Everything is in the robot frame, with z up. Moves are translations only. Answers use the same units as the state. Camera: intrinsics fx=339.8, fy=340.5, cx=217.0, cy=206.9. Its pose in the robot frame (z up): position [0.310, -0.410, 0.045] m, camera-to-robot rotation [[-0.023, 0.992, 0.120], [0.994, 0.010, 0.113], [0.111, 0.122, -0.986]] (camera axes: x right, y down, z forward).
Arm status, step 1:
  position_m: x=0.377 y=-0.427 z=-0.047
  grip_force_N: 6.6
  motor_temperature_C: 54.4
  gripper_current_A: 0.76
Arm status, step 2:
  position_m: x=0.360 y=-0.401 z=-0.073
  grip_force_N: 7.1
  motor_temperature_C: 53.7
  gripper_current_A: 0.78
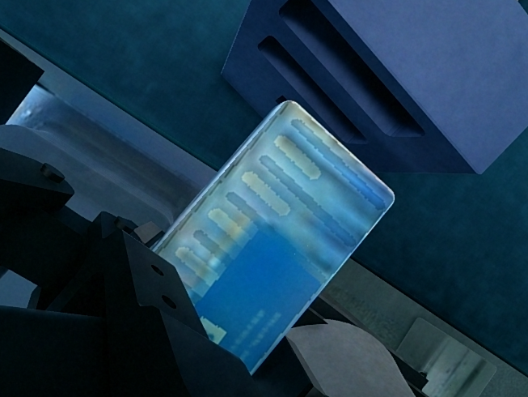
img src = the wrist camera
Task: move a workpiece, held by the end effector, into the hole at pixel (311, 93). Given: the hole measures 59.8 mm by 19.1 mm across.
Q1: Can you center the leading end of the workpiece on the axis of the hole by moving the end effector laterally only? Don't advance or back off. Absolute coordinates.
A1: x=0.348 y=-0.414 z=-0.092
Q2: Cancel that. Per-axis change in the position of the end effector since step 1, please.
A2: x=-0.017 y=0.026 z=-0.026
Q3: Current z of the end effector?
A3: -0.073 m
